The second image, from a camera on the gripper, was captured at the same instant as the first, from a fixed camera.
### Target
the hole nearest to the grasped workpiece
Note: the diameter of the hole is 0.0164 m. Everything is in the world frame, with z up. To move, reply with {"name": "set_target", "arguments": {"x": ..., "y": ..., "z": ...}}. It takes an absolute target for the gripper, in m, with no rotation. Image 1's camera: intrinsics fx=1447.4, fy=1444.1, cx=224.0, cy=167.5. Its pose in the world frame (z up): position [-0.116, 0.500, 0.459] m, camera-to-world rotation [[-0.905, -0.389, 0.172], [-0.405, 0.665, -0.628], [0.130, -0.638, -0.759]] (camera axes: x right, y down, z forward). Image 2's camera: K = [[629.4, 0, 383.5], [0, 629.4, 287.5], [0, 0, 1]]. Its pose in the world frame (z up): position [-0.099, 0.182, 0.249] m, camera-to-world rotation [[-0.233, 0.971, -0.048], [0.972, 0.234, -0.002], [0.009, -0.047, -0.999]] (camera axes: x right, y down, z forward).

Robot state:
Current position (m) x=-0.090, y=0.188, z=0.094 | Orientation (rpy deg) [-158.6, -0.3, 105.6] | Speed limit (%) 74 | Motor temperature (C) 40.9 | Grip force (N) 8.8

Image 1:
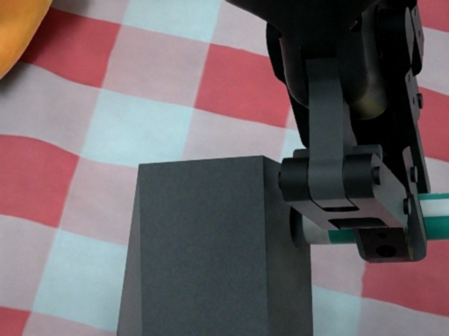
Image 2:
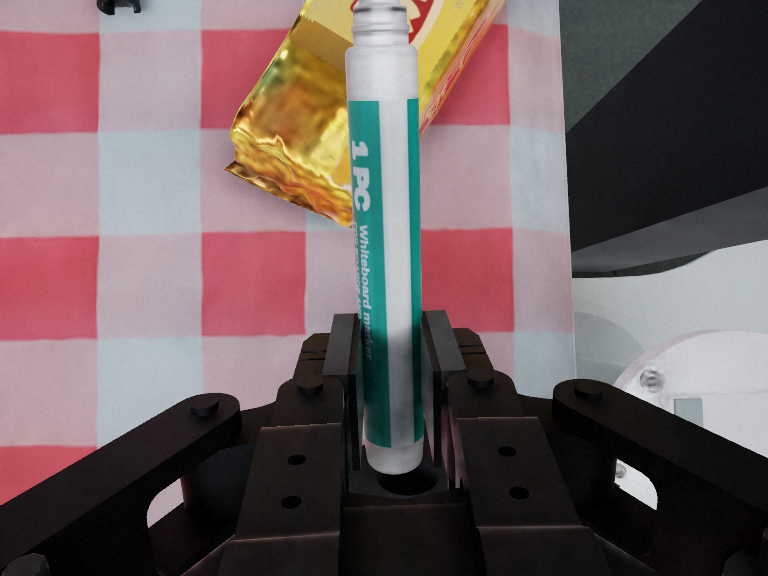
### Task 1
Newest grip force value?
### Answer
8.8 N
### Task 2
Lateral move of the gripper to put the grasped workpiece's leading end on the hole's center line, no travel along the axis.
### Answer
{"name": "set_target", "arguments": {"x": -0.090, "y": 0.191, "z": 0.097}}
